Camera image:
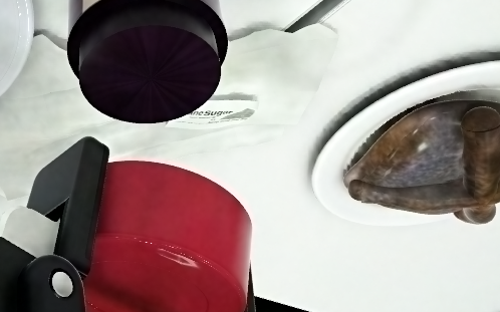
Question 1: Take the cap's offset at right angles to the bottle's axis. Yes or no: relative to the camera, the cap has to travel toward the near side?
Yes

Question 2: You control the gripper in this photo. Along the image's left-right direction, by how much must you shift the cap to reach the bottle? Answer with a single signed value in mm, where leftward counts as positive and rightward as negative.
-1.9 mm

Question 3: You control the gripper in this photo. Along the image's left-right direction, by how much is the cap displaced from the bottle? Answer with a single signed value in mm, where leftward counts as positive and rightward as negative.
+1.9 mm

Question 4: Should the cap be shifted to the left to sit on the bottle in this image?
No

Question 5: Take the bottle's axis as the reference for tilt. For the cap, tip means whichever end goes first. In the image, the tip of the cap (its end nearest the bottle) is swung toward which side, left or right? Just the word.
right

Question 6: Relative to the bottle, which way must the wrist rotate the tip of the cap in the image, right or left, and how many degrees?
Left, 14.4 degrees

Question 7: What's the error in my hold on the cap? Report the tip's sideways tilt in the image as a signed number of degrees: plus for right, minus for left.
14.4°

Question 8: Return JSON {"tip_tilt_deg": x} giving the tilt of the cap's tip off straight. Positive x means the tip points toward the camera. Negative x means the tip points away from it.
{"tip_tilt_deg": -2.6}
